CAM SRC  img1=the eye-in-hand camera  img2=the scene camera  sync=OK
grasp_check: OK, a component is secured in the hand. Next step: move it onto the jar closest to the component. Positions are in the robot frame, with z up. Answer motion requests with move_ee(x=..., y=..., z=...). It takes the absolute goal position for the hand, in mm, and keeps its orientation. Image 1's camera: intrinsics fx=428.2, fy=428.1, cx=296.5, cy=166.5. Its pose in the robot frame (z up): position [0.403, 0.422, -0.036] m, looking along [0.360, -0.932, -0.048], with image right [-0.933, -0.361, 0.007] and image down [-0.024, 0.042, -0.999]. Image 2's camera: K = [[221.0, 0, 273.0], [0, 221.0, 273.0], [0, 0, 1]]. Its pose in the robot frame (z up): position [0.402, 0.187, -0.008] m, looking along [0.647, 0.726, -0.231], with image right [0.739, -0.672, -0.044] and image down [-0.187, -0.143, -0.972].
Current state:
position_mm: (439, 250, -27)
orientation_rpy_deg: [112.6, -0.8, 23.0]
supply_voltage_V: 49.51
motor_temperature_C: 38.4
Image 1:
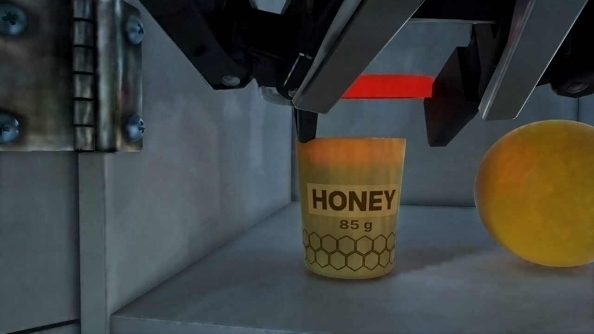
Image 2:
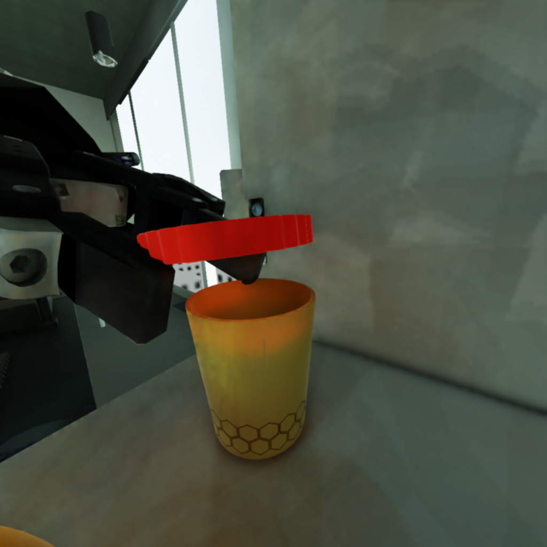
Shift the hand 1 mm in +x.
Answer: move_ee(x=440, y=250, z=-27)

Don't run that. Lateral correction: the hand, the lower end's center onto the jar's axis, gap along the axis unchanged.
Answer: move_ee(x=446, y=252, z=-27)
